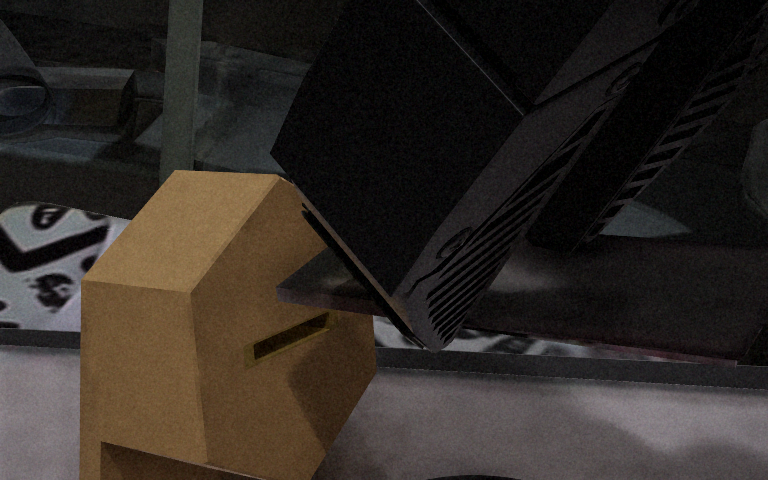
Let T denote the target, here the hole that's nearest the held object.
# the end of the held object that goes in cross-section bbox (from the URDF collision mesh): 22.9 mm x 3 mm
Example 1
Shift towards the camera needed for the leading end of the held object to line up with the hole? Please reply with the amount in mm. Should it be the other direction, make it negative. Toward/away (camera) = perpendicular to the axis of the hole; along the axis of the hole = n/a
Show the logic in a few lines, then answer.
Leading end at [307, 268], hole at [293, 336]
Gap along the axis ≈ 8.3 mm
Pushed straight in, it lands at [272, 264]
Its miss has a component of 29.4 px towards the camera
Scale that way ≈ 3.24 px/mm
Offset = 29.4 / 3.24 = 9.1 mm
So: -9.1
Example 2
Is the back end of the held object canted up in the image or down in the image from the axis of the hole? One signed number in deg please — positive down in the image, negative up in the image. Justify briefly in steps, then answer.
Leading end at [307, 268]
50 mm back along its center line: [552, 288]
If it were straight, that would be at [552, 291]
The difference has a component of 3.0 px up in the image
At about 6.17 px/mm, that's 3.0 / 6.17 = 0.5 mm
Its back end leans asin(0.5 / 50) = 1° that way, so its leading end points down in the image
So: -1
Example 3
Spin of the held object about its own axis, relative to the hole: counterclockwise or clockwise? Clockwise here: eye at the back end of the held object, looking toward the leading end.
Counterclockwise
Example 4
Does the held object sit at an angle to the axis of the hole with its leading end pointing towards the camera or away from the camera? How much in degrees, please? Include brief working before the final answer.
Leading end at [307, 268]
50 mm back along its center line: [552, 288]
If it were straight, that would be at [552, 291]
The difference has a component of 0.1 px towards the camera
At about 2.73 px/mm, that's 0.1 / 2.73 = 0.0 mm
Its back end leans asin(0.0 / 50) = 0° that way
So: 0°
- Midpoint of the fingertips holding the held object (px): [454, 243]
